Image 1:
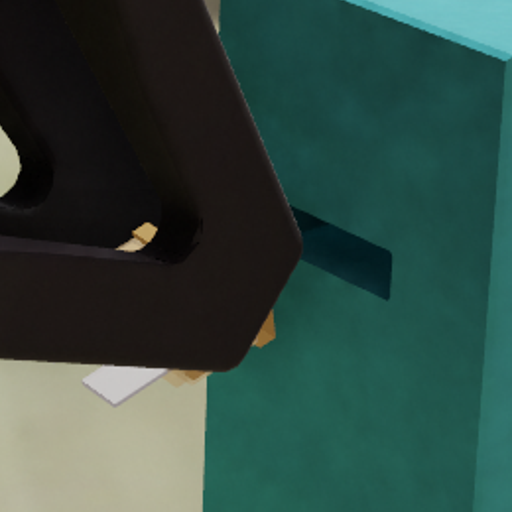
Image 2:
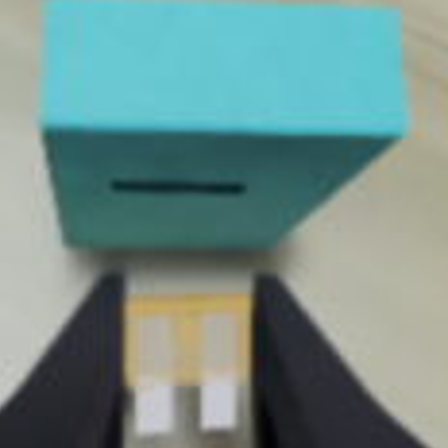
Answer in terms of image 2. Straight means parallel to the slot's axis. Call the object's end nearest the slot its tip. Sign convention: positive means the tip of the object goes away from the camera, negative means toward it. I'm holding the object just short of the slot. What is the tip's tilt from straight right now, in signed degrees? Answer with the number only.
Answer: -17

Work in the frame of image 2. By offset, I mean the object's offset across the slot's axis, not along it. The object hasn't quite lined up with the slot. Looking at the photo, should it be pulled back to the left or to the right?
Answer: It should be pulled back to the left.

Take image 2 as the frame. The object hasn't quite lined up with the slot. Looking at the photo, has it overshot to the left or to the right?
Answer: It has overshot to the right.

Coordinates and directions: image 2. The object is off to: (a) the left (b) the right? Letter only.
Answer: b
